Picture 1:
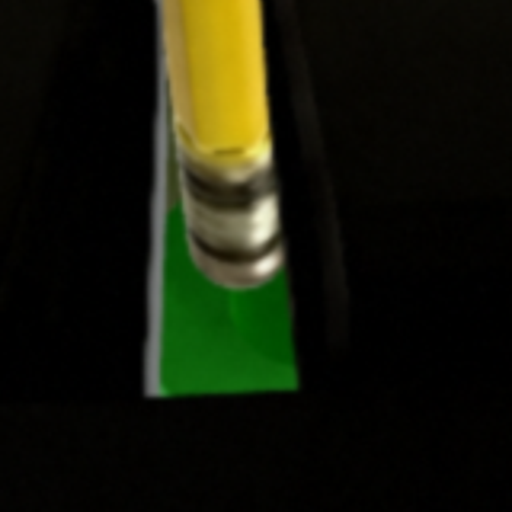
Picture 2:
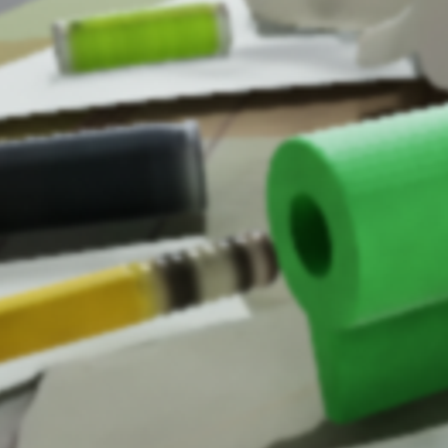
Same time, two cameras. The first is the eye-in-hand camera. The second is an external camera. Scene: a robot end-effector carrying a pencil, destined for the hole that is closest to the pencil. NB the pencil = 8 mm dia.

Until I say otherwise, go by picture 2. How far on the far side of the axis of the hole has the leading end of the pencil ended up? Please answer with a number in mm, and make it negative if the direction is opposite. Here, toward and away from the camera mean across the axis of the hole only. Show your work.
Picture 2: leading end at [266, 256], hole at [310, 235]
Picture 1: leading end at [240, 247], hole at [308, 295]
Let g be the gap along the axis, d the offset away from picture 2's camera, and s the offset downward in picture 2
s ≈ 1.3 mm
In picture 2 it looks 6.3 mm out along the axis: 0.91 g + 0.42 d = 6.3
In picture 1 it looks -4.9 mm across the axis (right is positive): 0.92 d - 0.39 s = -4.9
Solving: g = 9.1 mm, d = -4.8 mm
So: -4.8

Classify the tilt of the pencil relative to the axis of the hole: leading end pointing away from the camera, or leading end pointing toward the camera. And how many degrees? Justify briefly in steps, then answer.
If it were straight, the pencil would be seen about 67° from end-on
It's seen about 68° from end-on
Its tail end leans 68 - 67 = 1° away from the camera, so its leading end points toward the camera
So: Toward, 1 deg
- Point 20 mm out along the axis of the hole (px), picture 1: [298, 161]
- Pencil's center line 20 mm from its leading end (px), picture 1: [226, 101]
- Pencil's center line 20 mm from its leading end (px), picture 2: [126, 295]
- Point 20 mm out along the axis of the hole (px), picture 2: [178, 269]
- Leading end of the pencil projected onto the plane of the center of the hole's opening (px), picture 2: [326, 241]
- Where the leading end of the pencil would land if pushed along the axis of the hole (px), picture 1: [246, 306]
